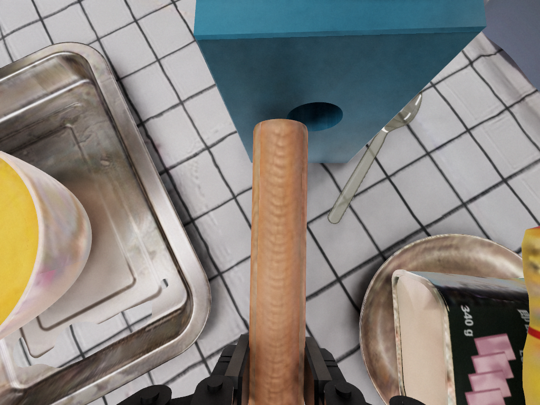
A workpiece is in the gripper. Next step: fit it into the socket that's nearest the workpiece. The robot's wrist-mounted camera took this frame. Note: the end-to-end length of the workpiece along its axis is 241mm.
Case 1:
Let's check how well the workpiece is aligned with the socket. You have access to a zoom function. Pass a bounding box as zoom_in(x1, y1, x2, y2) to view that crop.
zoom_in(150, 0, 480, 330)
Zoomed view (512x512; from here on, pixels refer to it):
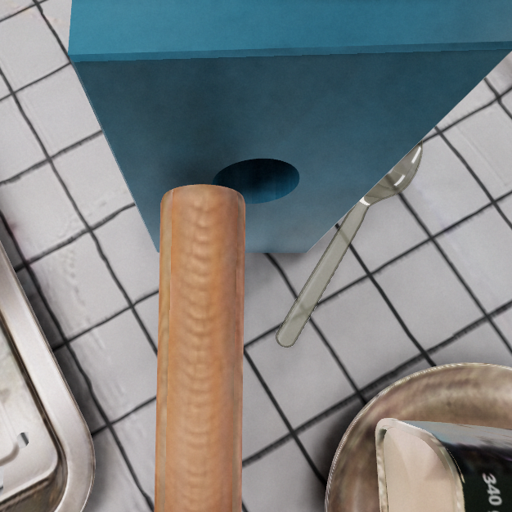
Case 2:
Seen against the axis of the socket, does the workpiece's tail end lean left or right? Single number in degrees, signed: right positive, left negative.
-1
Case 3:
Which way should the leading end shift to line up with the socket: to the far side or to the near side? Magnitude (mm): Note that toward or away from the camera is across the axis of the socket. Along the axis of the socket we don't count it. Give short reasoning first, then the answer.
Leading end at (202, 198), socket at (254, 184)
Gap along the axis ≈ 5.7 mm
Pushed straight in, it lands at (203, 180)
Its miss has a component of 6.3 px to the near side
Scale that way ≈ 1.74 px/mm
Offset = 6.3 / 1.74 = 3.6 mm
=> far side, 3.6 mm
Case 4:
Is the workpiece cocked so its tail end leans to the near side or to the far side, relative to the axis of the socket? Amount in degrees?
far side, 8 degrees
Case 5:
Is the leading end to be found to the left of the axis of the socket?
yes
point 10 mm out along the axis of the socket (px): (255, 214)
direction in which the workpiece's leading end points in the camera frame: [0.02, -1.00, -0.01]
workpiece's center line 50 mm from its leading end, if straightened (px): (200, 364)
